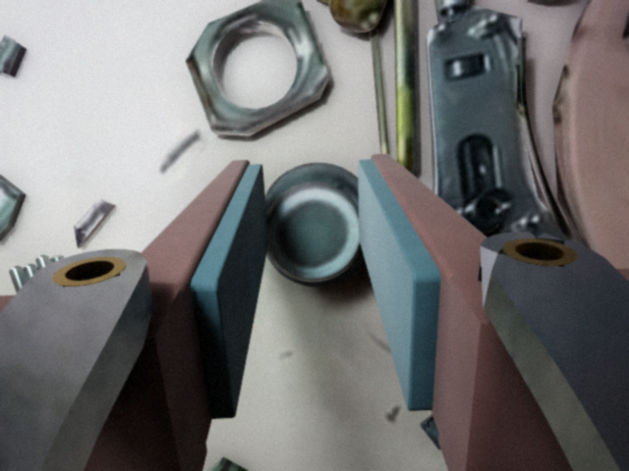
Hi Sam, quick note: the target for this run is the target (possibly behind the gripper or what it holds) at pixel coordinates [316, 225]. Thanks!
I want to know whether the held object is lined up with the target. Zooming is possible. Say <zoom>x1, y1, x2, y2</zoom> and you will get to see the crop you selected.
<zoom>220, 90, 480, 350</zoom>
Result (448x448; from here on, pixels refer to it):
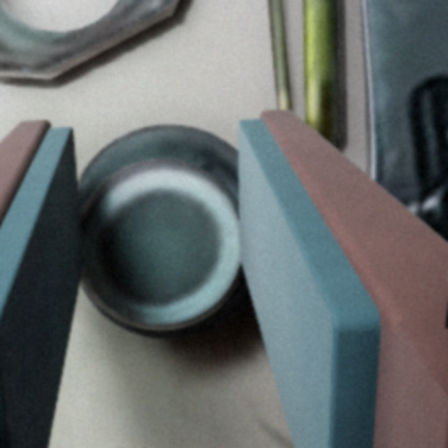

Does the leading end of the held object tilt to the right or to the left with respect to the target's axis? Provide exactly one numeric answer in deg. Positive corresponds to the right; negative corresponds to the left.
-4

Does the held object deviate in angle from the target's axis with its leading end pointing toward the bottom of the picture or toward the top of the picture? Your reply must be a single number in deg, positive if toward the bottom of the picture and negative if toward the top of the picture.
-7

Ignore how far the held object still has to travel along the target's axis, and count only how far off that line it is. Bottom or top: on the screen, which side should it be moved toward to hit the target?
top
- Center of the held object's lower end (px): x=161, y=243
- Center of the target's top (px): x=167, y=232
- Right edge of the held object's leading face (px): x=247, y=243
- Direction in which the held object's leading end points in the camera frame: [-0.01, -0.14, 0.99]
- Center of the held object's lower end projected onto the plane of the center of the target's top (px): x=165, y=242
